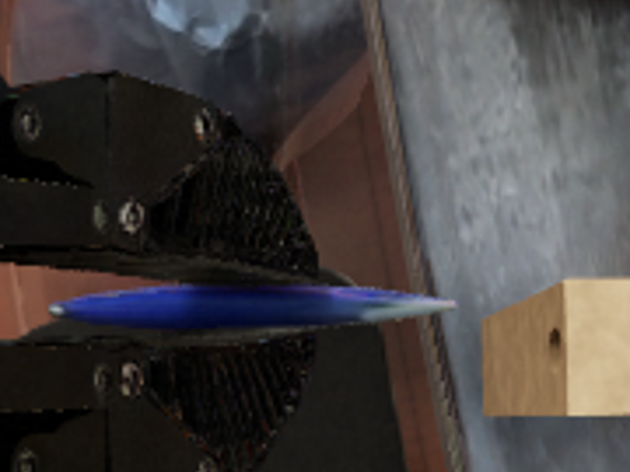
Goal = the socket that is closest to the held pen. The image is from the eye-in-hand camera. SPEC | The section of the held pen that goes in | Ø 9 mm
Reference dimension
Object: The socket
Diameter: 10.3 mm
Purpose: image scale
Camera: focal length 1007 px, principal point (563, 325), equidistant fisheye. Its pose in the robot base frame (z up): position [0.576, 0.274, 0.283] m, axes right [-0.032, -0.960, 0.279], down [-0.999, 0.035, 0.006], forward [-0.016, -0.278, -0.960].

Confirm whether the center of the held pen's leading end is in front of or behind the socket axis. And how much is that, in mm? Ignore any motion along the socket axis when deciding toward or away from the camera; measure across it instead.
Unclear from this view: somewhere between 5 mm in front and 6 mm behind. I'd look again from closer, or from another side.
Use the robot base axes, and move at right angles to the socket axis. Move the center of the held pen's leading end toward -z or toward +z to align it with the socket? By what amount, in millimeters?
Can't tell exactly from this view: somewhere between 5 mm -z and 7 mm +z. I'd look again from closer, or from another side.
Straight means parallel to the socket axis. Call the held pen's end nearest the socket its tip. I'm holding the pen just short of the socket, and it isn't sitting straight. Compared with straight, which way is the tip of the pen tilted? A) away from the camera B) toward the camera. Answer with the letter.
B
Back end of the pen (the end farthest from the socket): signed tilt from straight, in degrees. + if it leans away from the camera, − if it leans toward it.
5°
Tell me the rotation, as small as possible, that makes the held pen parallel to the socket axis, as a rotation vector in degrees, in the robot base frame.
[5, 0, 0]
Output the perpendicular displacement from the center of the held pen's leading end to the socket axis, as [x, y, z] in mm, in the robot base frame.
[-9.8, 0.3, -1.7]
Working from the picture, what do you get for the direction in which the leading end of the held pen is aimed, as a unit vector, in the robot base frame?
[-0.03, -1.00, 0.09]
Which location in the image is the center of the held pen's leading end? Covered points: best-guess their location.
(457, 305)
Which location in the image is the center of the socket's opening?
(555, 351)
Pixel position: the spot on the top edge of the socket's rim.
(555, 327)
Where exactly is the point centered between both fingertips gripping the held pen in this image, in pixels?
(261, 306)
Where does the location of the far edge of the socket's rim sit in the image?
(548, 351)
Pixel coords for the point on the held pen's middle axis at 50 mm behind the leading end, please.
(214, 307)
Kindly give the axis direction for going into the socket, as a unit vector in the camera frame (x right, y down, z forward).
[0.96, 0.00, 0.28]
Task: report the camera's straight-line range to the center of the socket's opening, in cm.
21.3 cm
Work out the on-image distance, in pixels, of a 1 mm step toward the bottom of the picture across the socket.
4.7
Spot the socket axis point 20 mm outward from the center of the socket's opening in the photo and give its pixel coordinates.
(462, 352)
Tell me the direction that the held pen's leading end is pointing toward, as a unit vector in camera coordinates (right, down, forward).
[0.98, -0.01, 0.19]
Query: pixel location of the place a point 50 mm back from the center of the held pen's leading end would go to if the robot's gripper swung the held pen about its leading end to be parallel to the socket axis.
(212, 305)
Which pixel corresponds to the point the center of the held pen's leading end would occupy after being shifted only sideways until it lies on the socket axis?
(456, 352)
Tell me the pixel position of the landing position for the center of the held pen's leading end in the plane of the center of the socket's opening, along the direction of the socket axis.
(557, 305)
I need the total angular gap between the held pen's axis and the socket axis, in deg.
5 deg
